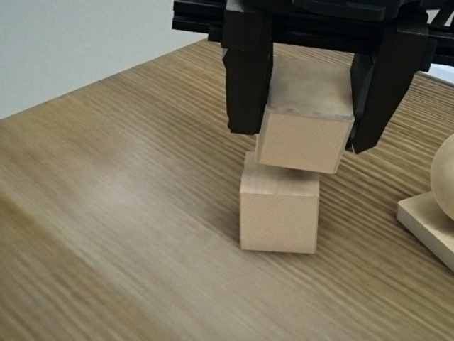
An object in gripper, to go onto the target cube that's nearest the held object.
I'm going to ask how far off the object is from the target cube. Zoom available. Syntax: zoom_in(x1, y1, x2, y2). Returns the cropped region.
zoom_in(210, 40, 440, 270)
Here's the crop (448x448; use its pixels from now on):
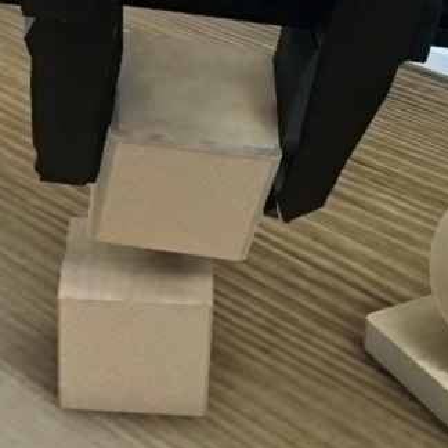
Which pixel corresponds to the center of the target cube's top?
[138, 257]
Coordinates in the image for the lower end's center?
[167, 194]
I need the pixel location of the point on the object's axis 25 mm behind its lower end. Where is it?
[191, 102]
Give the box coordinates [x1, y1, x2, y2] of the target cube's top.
[56, 215, 214, 304]
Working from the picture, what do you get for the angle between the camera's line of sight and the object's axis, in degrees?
44.3 degrees
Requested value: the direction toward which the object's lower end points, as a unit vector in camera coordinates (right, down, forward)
[-0.10, 0.64, 0.76]
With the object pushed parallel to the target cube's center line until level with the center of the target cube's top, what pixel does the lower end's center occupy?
[165, 241]
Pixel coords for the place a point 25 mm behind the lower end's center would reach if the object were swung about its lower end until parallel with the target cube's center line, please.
[171, 82]
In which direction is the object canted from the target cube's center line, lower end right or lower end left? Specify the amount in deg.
Left, 8.4 degrees
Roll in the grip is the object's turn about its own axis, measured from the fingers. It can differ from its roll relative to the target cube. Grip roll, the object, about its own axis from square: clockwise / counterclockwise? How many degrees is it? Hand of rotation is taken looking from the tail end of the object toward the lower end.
Clockwise, 1.0 degrees
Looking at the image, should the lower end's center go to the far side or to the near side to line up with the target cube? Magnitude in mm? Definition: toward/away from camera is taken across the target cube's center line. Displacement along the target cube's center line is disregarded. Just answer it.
Near side, 6 mm
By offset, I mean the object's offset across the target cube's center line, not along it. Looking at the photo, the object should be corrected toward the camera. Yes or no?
Yes
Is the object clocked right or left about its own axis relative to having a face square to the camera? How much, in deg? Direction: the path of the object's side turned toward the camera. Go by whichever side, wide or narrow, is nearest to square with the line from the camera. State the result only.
Right, 8.7 degrees
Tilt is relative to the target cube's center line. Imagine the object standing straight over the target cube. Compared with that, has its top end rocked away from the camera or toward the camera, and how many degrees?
Toward the camera, 14.3 degrees.
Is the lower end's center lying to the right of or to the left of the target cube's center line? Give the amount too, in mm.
Right, 5 mm
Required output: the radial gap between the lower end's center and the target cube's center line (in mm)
8 mm
